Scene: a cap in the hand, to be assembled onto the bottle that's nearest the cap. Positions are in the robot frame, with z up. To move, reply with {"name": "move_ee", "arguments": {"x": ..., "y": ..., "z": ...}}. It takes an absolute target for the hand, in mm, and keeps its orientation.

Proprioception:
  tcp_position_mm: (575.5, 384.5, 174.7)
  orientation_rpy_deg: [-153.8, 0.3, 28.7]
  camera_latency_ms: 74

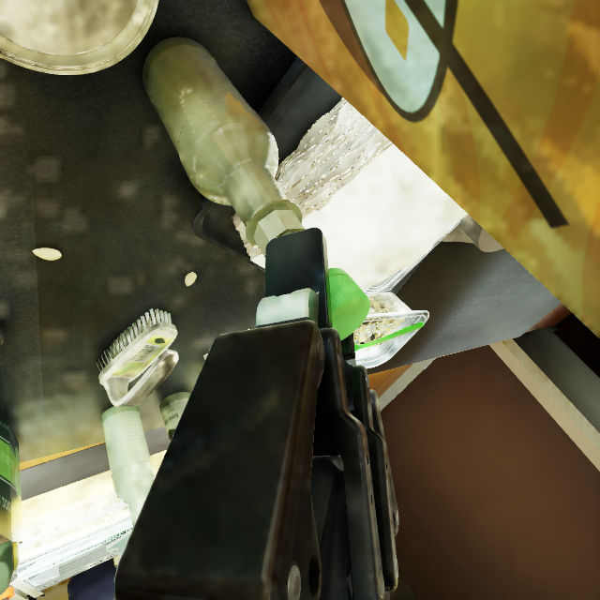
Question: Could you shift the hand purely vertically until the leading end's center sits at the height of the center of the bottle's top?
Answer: {"name": "move_ee", "arguments": {"x": 575.5, "y": 384.5, "z": 148.9}}
